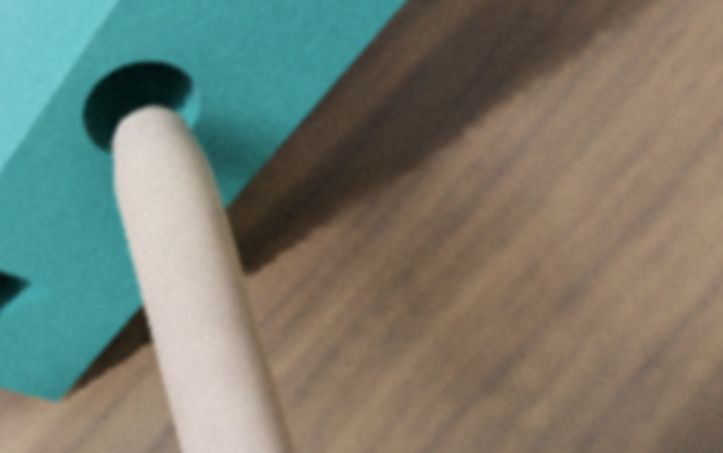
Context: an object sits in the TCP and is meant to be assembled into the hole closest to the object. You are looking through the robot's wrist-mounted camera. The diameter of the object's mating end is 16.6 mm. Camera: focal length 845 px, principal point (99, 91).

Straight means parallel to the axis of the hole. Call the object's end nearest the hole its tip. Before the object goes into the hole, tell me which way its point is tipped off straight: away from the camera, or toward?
Away

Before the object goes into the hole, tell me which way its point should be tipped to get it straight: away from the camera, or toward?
Toward
